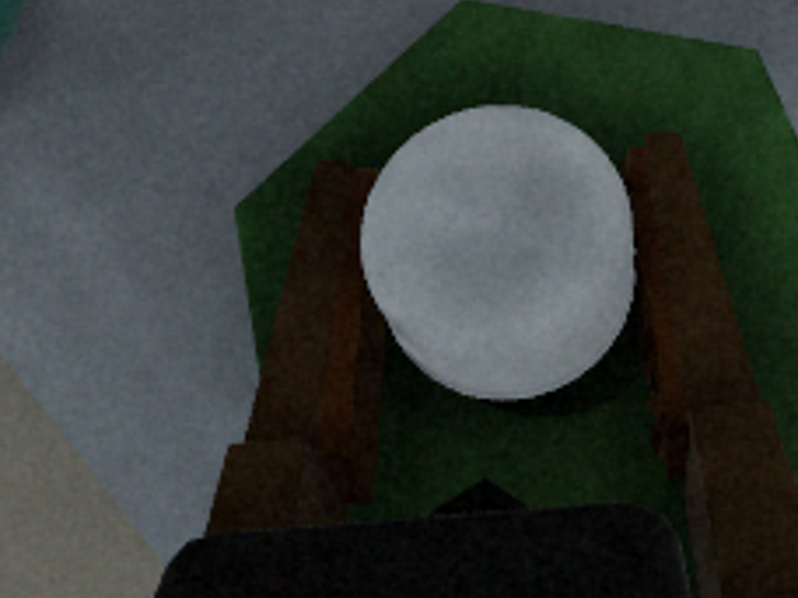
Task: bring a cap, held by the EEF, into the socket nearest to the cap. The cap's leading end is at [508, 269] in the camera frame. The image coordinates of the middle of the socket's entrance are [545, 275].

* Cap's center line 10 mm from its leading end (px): [500, 241]
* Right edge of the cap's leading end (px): [635, 267]
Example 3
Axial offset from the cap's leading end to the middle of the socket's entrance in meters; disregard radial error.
Unclear from nearly end-on: roughly 0.005 to 0.018 m. A side view would help.
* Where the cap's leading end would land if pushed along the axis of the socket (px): [514, 284]
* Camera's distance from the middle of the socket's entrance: 12.6 cm
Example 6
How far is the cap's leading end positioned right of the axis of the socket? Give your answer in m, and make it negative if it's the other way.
-0.004
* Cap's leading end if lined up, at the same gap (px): [541, 259]
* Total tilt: 3°
